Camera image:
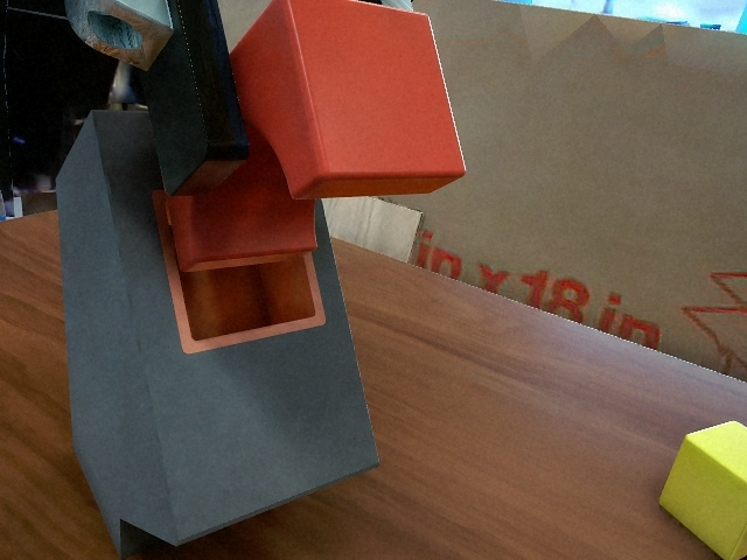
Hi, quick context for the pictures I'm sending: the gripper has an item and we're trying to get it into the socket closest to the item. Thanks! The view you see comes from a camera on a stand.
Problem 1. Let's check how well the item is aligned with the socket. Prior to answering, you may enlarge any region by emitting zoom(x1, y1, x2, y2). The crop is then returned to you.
zoom(120, 0, 560, 440)
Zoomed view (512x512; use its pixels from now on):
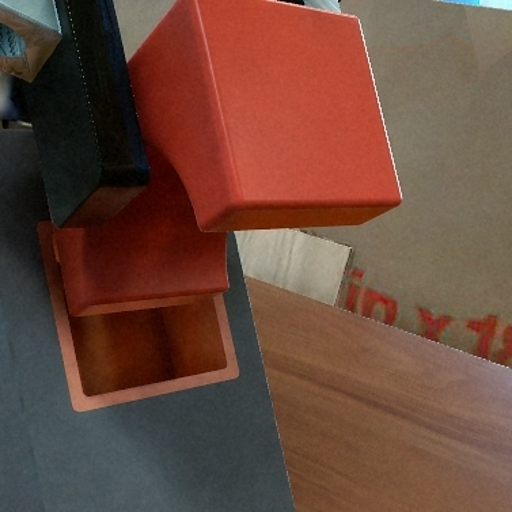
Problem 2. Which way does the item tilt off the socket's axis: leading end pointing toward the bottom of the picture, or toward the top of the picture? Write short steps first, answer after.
Leading end at (127, 238)
50 mm back along its center line: (266, 132)
If it were straight, that would be at (261, 140)
The difference has a component of 9.3 px toward the top of the picture
At about 6.41 px/mm, that's 9.3 / 6.41 = 1.5 mm
Its rear end leans asin(1.5 / 50) = 2° that way, so its leading end points toward the bottom of the picture
So: Down
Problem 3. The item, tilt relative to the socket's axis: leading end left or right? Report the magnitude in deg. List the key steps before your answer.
Leading end at (127, 238)
50 mm back along its center line: (266, 132)
If it were straight, that would be at (261, 140)
The difference has a component of 4.9 px right
At about 6.21 px/mm, that's 4.9 / 6.21 = 0.8 mm
Its rear end leans asin(0.8 / 50) = 1° that way, so its leading end points left
So: Left, 1°
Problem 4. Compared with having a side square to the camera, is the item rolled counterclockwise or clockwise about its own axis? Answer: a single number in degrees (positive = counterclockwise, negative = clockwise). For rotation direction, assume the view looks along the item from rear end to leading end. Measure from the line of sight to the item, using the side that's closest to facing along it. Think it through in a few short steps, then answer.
Across its leading end, its midline runs from (112, 167) to (141, 310)
Square to the camera, that would run from (77, 177) to (173, 296)
So it's rolled about 31° clockwise
So: -31
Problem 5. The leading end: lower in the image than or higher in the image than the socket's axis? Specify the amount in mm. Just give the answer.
Higher, 12.4 mm
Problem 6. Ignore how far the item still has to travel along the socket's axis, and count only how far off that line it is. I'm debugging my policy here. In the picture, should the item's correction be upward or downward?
Downward
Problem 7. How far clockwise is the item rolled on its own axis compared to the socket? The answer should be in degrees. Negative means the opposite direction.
1
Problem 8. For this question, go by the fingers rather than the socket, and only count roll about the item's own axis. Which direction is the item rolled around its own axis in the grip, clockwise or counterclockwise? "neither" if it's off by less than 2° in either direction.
neither
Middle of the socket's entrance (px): (144, 304)
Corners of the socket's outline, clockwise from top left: (50, 232), (197, 223), (228, 368), (83, 397)
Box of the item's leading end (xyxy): [39, 165, 205, 318]
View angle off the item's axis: 30°
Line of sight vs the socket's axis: 27°
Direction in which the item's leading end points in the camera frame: [-0.58, 0.21, 0.79]
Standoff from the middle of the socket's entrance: 1.4 mm
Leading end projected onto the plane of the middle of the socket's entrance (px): (124, 240)
